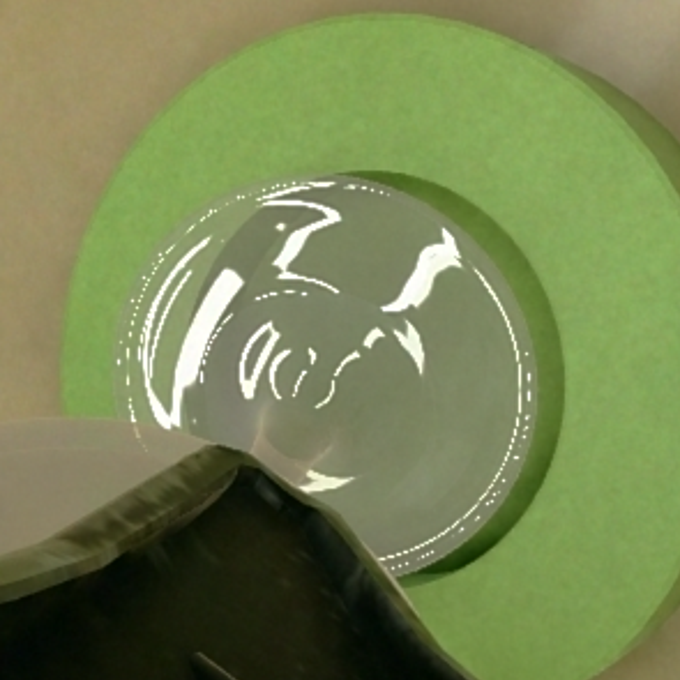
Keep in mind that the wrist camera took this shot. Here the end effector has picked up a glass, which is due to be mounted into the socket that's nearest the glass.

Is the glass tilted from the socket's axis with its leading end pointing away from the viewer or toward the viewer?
away

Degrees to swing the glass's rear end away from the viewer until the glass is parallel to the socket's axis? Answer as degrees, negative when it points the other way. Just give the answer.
14

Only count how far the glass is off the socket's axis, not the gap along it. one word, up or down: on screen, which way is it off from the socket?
up

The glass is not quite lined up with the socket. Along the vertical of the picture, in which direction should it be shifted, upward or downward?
Downward

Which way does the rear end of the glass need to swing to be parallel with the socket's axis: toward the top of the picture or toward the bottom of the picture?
up

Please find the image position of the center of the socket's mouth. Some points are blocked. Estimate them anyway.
(365, 381)

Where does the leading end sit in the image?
(324, 382)

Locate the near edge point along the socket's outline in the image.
(563, 357)

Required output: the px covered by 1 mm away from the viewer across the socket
5.1

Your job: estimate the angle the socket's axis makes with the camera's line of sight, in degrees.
25

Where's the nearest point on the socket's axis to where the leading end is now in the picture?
(324, 386)

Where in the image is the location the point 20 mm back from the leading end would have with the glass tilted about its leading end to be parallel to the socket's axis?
(268, 389)
